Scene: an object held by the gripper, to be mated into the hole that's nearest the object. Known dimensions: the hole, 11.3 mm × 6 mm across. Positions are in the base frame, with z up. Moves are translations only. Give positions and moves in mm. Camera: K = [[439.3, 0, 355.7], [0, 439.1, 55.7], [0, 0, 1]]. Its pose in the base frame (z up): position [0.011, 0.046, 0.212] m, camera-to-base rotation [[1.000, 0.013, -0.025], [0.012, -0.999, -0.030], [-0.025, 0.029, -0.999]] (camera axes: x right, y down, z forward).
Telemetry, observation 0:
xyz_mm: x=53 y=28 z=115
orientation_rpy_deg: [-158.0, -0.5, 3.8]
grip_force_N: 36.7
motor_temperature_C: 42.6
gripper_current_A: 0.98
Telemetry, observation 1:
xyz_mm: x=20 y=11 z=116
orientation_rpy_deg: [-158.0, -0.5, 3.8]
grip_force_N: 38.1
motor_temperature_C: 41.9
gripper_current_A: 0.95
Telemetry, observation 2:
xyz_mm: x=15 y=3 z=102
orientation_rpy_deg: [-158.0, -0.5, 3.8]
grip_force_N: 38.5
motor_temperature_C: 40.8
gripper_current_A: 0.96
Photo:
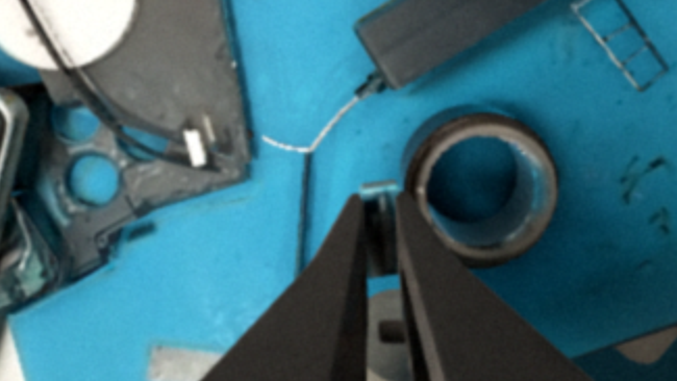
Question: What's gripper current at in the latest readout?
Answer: 0.96 A

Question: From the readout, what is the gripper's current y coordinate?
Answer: 3 mm

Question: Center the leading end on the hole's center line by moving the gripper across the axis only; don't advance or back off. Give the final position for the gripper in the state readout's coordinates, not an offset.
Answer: x=20 y=0 z=109
